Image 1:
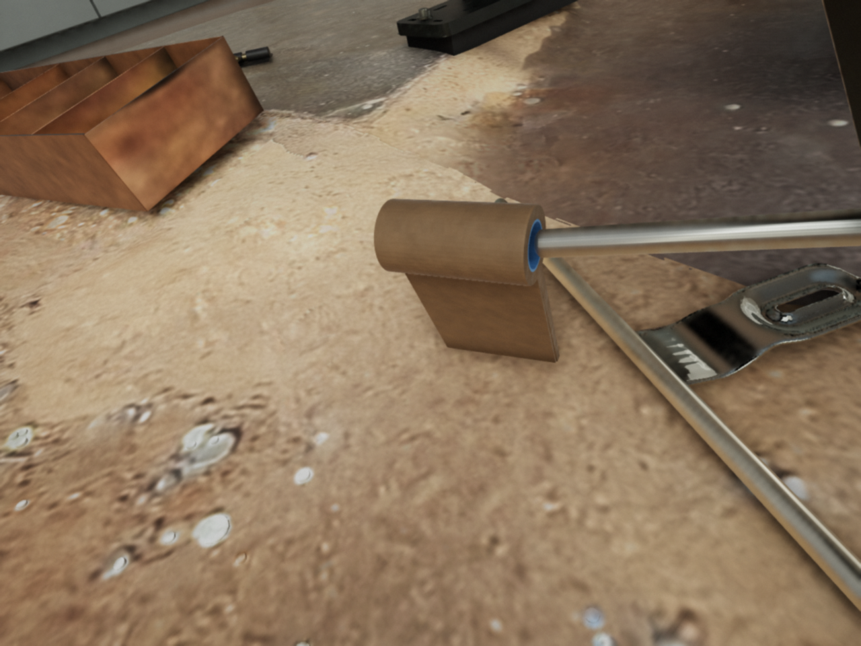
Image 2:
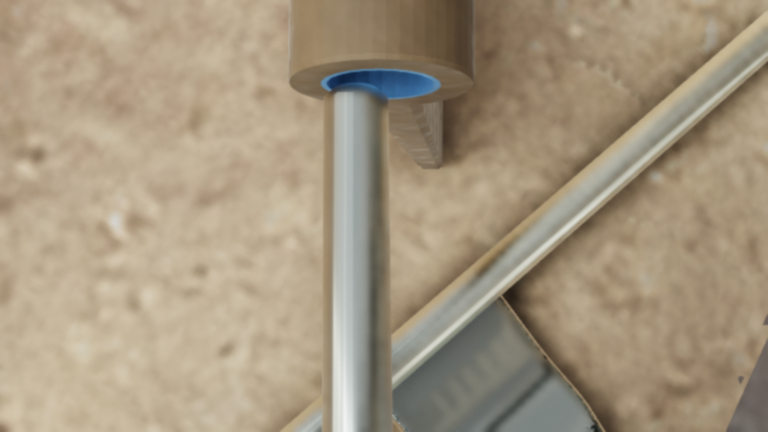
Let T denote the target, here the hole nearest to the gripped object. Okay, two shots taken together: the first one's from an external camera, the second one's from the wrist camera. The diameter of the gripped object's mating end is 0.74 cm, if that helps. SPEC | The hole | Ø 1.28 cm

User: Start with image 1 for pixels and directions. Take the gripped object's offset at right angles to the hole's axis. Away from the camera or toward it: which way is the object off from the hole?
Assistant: toward
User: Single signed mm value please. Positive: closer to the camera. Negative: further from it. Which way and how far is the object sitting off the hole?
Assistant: 4.3
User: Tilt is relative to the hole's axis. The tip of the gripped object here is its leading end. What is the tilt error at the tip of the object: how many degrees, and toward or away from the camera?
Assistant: 4° away from the camera
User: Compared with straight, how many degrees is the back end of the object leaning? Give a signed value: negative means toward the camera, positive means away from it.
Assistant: -4°
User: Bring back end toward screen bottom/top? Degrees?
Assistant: Toward screen bottom, 7°
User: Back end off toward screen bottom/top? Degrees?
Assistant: Toward screen top, 7°
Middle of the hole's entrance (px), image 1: (535, 245)
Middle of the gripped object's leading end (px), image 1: (537, 243)
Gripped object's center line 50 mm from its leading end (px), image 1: (764, 232)
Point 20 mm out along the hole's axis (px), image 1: (612, 251)
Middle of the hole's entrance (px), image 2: (380, 85)
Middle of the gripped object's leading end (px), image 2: (355, 91)
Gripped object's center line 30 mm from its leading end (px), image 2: (357, 356)
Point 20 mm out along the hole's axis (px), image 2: (379, 253)
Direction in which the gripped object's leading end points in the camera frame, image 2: [-0.01, -0.97, 0.24]
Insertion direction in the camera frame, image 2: [0.01, -0.99, 0.11]
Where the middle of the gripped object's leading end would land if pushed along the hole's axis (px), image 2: (355, 77)
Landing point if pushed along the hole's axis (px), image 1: (531, 243)
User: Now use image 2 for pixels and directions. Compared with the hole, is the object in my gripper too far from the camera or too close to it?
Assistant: It's too close to the camera.
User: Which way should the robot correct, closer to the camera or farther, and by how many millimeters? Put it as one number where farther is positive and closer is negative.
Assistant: +3.2 mm
